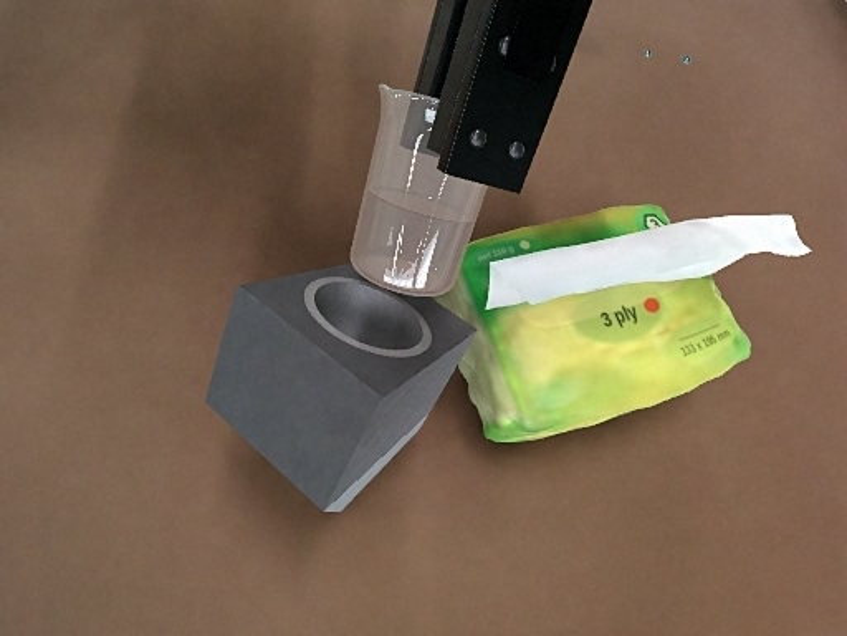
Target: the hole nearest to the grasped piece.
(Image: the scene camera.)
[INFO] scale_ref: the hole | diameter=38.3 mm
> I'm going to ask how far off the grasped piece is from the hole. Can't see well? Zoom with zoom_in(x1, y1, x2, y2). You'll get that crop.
zoom_in(220, 120, 510, 410)
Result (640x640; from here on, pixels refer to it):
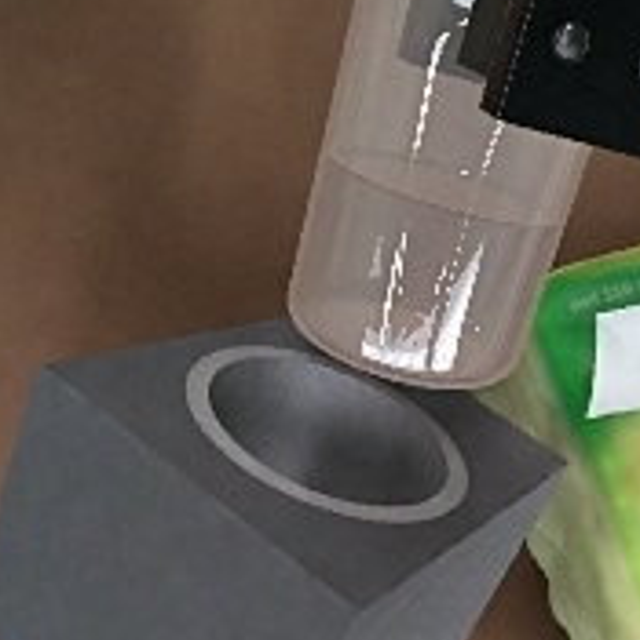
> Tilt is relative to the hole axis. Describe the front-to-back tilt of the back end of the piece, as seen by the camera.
Leaning away from the camera
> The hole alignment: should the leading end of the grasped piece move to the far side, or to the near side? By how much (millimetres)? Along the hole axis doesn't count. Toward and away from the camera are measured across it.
Far side, 0.3 mm
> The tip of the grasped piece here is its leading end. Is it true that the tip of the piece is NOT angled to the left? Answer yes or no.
yes
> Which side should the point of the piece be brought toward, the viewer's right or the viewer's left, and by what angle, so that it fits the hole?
The viewer's left, 8°
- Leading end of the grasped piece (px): (399, 345)
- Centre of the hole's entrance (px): (332, 426)
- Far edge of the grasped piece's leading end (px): (412, 314)
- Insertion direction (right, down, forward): [-0.41, 0.80, 0.43]
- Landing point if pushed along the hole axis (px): (356, 437)
